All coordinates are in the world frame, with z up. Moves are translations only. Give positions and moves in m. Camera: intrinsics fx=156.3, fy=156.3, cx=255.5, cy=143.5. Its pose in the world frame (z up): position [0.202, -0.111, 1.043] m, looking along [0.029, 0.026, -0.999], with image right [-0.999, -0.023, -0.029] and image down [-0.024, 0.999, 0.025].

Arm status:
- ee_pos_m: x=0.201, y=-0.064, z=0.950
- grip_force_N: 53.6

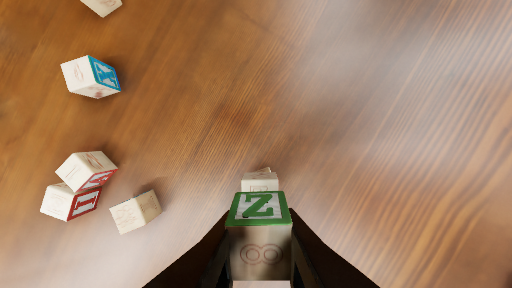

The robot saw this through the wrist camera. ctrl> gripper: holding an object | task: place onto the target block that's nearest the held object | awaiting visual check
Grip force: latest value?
53.6 N
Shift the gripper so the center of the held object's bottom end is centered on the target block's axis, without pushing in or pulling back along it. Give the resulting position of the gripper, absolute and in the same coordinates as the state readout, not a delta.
x=0.201, y=-0.064, z=0.950
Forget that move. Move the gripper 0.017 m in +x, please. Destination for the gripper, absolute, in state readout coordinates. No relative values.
x=0.218, y=-0.064, z=0.950
